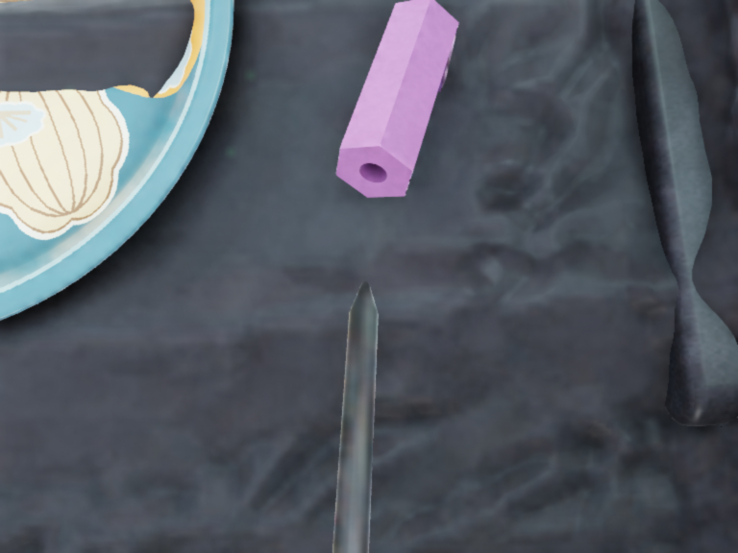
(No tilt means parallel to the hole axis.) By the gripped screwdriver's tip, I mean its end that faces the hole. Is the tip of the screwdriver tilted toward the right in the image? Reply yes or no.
no

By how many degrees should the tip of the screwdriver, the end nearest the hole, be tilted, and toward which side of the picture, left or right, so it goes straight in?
11.4° to the right

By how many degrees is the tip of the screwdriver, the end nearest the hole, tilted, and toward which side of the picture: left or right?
11.4° to the left

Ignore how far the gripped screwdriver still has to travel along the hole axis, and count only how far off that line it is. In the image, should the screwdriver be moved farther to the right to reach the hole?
No

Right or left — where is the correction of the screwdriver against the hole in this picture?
Left

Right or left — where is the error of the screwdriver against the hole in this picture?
Right

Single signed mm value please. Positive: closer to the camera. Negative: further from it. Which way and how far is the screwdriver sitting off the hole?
4.3

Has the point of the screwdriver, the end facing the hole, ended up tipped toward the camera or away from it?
Away from it

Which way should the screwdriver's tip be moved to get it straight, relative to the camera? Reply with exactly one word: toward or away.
toward

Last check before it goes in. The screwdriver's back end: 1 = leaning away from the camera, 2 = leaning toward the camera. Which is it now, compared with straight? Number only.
2
